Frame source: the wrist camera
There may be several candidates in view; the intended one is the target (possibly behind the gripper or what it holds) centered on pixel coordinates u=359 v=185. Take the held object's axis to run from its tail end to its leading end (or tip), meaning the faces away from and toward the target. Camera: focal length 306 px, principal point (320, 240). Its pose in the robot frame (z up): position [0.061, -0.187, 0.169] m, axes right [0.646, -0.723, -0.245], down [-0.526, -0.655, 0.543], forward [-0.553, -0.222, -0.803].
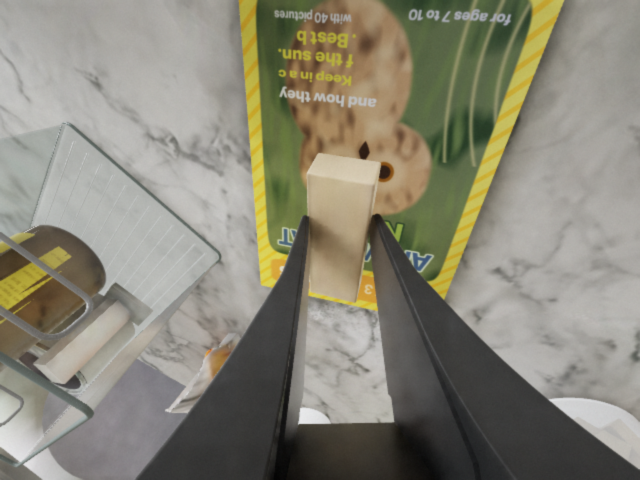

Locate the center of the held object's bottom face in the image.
(343, 226)

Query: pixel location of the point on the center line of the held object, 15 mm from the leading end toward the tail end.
(335, 249)

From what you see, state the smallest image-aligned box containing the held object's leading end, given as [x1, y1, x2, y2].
[317, 151, 381, 280]

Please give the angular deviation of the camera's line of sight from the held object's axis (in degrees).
43°

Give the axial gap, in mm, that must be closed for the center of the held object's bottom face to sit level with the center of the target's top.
37.0 mm

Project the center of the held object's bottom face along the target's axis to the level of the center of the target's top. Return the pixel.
(355, 193)

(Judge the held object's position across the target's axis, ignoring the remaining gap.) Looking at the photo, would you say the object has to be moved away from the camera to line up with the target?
No

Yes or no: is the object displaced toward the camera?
No

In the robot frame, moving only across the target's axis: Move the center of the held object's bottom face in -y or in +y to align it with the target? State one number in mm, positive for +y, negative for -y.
2.1

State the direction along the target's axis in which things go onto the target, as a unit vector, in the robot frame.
[0.00, 0.00, -1.00]

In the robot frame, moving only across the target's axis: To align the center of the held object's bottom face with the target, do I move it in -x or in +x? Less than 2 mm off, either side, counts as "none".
+x

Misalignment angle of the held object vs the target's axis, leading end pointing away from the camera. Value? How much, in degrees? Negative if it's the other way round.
-11

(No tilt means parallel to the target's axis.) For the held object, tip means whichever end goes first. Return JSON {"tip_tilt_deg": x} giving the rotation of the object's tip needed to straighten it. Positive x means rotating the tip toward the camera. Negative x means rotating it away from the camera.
{"tip_tilt_deg": -11}

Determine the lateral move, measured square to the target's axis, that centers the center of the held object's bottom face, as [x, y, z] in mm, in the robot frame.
[5.5, 2.1, 0.0]
